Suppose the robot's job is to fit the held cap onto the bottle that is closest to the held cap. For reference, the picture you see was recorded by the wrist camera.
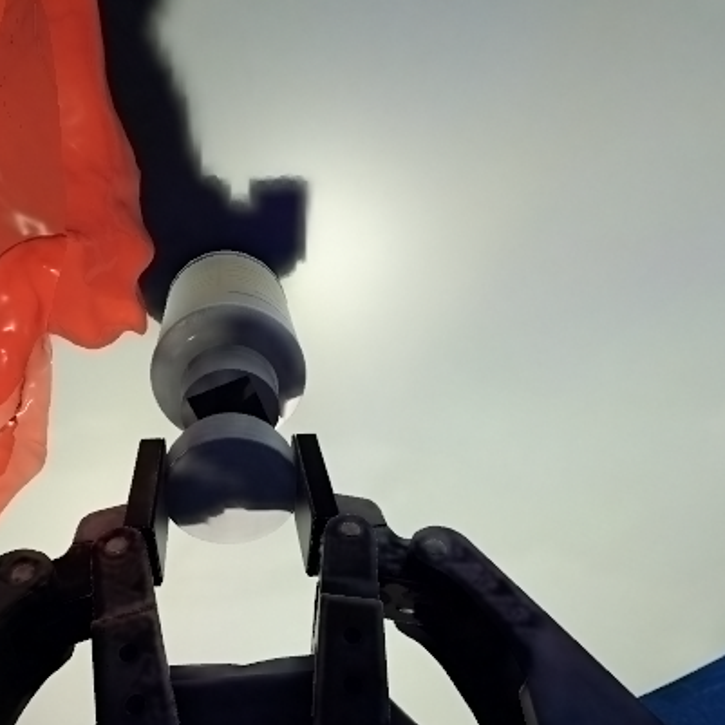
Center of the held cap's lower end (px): (230, 462)
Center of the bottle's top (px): (230, 413)
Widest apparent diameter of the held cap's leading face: 117 px
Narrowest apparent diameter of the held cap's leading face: 93 px
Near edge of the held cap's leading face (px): (229, 412)
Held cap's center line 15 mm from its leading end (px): (231, 494)
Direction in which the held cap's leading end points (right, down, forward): [-0.09, -0.55, 0.83]
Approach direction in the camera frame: [-0.08, -0.56, 0.82]
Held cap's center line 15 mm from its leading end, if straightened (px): (231, 494)
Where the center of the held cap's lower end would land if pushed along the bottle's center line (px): (229, 438)
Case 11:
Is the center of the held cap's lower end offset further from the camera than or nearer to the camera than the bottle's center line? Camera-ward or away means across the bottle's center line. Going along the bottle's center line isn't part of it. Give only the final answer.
Further
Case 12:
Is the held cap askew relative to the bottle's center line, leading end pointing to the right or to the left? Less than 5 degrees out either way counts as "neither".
neither
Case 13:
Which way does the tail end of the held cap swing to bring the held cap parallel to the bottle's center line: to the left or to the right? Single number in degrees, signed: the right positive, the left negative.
0
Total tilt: 1 degree
